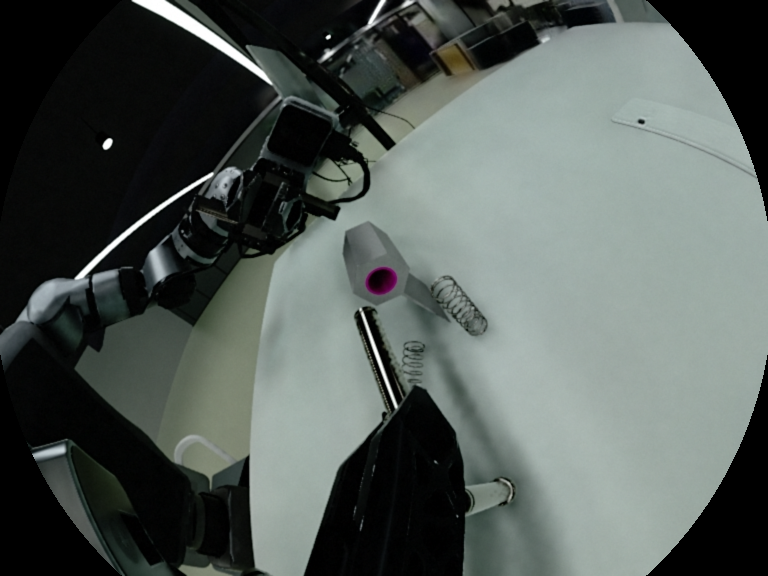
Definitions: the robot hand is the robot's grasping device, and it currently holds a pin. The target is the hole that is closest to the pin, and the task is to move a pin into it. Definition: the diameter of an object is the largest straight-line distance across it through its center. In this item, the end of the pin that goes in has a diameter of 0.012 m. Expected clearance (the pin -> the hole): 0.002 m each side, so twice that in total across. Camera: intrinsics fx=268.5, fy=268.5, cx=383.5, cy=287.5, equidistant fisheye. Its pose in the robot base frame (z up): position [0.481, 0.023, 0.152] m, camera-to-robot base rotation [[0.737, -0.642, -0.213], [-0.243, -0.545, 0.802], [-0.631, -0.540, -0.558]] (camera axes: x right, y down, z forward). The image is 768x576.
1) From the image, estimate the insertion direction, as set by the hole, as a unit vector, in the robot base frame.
[0.00, 1.00, 0.00]
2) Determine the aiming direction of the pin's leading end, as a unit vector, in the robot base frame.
[0.03, 0.99, 0.14]
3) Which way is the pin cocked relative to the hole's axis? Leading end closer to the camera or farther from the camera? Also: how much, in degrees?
8° closer
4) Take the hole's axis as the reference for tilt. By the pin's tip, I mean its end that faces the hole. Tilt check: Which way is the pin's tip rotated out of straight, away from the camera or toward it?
The tip is rotated 8° toward the camera.
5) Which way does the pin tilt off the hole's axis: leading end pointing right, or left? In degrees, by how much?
2° left
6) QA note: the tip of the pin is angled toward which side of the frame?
Left
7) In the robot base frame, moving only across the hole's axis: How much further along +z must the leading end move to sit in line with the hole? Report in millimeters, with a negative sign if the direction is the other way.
-8.0
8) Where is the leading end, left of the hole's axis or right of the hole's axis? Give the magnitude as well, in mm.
14.3 mm left
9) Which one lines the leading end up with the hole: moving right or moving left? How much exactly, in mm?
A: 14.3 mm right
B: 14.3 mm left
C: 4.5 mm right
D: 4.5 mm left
A
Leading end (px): (365, 314)
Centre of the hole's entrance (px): (381, 281)
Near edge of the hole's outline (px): (377, 270)
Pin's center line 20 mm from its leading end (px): (376, 345)
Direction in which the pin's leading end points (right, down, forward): [-0.31, -0.63, 0.71]
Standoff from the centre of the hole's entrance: 24.7 mm
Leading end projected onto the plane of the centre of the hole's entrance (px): (357, 287)
